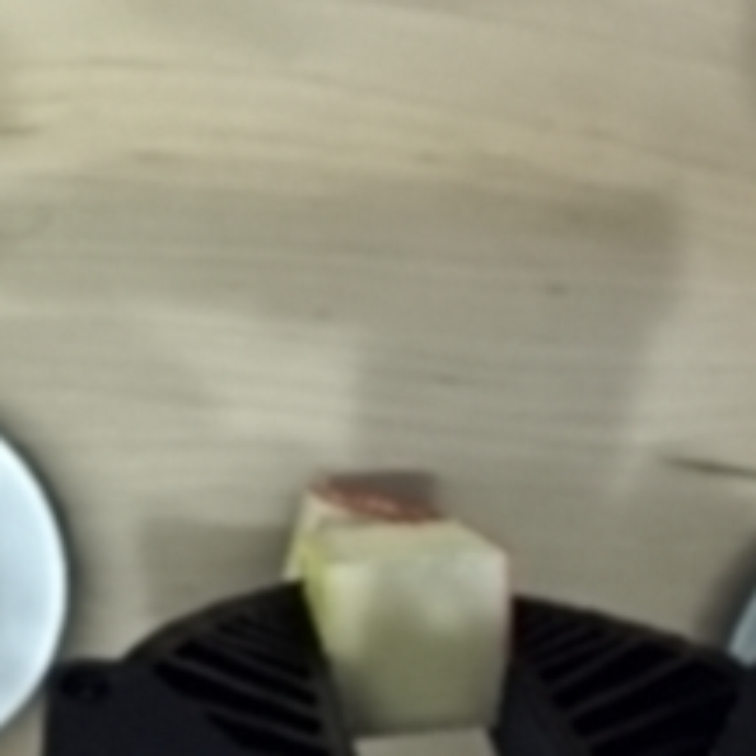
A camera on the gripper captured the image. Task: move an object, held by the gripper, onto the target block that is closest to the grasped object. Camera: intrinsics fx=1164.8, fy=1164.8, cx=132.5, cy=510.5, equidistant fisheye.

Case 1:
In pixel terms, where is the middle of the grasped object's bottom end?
(381, 604)
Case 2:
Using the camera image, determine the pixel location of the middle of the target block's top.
(377, 593)
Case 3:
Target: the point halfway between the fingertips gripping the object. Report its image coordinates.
(395, 585)
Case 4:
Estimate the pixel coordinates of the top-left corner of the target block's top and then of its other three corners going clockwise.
(322, 498), (470, 532), (429, 685), (283, 653)
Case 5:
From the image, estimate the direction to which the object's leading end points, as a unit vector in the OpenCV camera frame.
[-0.01, -0.17, 0.99]
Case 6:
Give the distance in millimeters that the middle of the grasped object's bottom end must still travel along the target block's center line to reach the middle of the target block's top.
Unclear when looking along the axis: probably 3 to 26 mm. A side view would help.
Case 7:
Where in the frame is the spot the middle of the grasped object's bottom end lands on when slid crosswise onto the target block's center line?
(385, 603)
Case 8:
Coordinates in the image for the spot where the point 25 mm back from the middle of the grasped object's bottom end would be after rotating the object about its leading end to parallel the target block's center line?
(407, 636)
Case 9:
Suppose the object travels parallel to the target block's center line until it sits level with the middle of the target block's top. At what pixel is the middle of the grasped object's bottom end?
(373, 594)
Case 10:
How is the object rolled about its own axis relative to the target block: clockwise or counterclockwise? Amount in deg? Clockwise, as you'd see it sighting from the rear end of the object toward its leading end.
Counterclockwise, 16°
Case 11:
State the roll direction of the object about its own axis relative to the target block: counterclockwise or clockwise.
Counterclockwise
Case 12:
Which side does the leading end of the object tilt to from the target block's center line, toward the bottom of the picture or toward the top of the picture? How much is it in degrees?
Up, 2°
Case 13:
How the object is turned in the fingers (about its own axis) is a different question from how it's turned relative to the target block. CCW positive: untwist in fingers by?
-5°
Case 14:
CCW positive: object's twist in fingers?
+5°
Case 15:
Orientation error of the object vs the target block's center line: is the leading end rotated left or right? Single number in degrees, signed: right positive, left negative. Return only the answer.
-3
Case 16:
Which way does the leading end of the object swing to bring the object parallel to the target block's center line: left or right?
Right
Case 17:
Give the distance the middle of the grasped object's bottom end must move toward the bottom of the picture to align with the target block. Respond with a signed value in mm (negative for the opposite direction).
-0.2
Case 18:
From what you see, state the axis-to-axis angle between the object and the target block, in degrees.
4°
